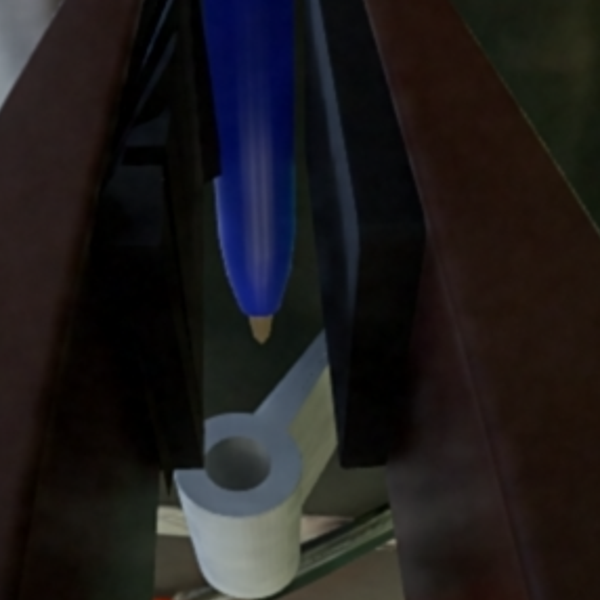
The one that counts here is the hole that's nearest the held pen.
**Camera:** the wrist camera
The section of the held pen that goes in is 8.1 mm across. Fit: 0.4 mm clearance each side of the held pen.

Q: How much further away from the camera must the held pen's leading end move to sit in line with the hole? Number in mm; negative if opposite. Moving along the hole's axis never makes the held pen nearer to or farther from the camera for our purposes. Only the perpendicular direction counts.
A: -8.4
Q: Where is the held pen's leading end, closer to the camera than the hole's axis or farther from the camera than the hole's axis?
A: farther
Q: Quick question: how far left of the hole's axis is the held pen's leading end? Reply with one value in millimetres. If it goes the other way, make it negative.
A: -4.2
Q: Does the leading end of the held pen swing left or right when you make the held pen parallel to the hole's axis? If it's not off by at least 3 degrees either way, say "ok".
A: ok
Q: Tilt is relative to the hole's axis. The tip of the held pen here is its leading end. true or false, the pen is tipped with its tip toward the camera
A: true
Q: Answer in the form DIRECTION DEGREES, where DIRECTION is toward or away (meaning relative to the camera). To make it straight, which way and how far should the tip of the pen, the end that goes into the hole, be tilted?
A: away 3
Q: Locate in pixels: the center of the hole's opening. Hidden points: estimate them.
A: (237, 463)
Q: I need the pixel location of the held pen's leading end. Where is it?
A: (262, 344)
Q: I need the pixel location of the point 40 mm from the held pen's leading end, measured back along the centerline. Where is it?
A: (250, 74)
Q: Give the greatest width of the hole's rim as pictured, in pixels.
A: 67 px
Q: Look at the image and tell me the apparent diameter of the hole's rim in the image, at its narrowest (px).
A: 54 px
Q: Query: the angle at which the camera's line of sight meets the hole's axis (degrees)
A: 27 degrees
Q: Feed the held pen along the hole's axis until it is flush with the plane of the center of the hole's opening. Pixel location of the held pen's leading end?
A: (264, 411)
